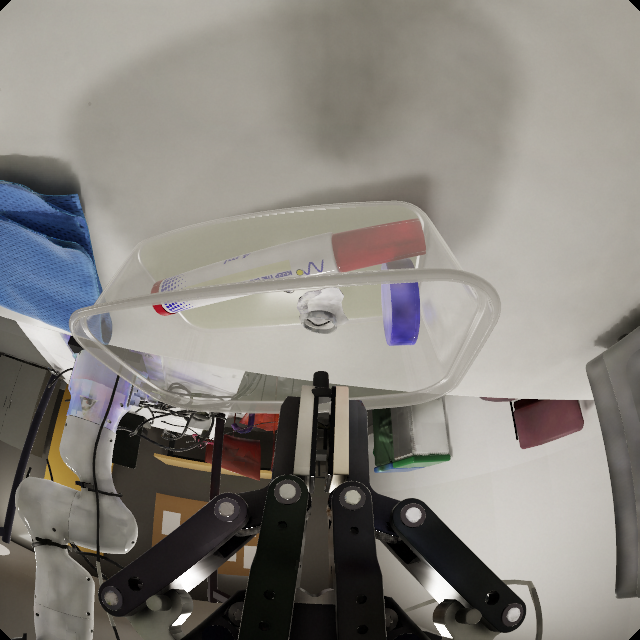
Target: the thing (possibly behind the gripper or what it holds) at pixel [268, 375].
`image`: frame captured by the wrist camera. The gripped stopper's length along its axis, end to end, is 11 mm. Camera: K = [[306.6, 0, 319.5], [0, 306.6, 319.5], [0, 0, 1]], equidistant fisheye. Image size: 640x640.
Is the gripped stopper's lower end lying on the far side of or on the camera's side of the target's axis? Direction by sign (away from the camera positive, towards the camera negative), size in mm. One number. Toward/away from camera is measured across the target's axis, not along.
-11
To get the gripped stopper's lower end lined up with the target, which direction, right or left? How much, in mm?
21 mm left
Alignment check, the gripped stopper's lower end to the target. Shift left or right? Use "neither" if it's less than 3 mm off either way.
left
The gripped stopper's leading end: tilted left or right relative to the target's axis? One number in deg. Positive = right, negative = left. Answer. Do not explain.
-1
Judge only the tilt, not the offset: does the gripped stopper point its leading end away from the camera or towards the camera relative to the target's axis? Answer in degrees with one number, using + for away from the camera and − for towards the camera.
0
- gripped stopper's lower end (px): (320, 373)
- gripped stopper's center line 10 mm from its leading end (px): (321, 397)
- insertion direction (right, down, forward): [0.01, -0.83, 0.56]
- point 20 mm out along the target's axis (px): (264, 421)
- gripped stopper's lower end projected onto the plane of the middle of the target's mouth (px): (321, 367)
